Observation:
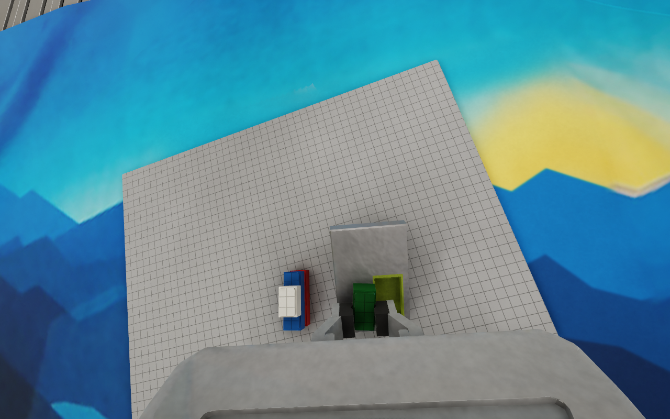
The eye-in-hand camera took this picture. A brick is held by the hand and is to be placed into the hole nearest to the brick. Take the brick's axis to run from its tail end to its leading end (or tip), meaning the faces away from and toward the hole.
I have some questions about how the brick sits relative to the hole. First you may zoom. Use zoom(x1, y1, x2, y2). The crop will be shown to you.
zoom(290, 240, 420, 370)
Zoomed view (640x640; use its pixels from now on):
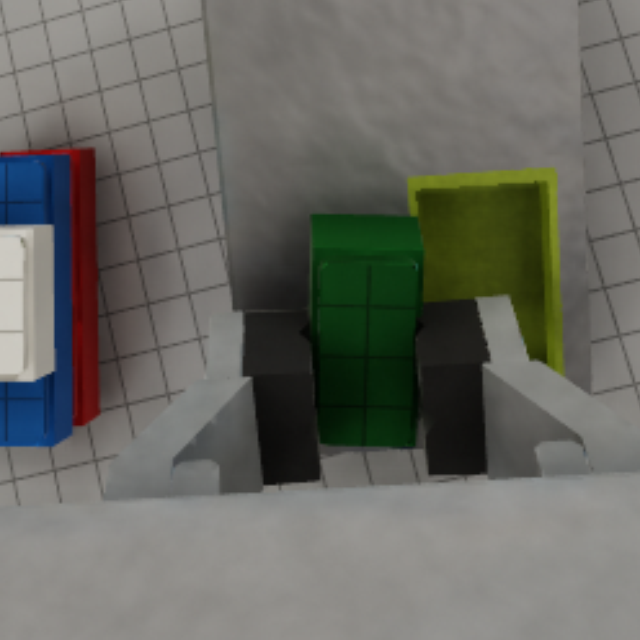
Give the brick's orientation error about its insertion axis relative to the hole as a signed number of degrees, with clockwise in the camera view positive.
6°
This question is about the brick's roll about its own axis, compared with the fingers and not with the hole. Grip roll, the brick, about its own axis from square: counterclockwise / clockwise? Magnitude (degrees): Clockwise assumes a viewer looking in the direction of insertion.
Clockwise, 6°
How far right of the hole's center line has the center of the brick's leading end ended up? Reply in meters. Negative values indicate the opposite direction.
-0.0191
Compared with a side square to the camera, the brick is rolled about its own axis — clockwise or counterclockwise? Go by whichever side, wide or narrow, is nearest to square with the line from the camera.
Clockwise
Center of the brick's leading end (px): [361, 310]
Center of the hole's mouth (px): [487, 292]
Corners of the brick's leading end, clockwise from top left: [310, 213], [417, 215], [410, 405], [306, 402]
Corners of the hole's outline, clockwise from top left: [416, 189], [548, 181], [556, 391], [429, 399]
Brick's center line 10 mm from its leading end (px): [365, 350]
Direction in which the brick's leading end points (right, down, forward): [0.04, -0.22, 0.97]
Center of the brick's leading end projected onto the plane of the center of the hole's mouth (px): [360, 305]
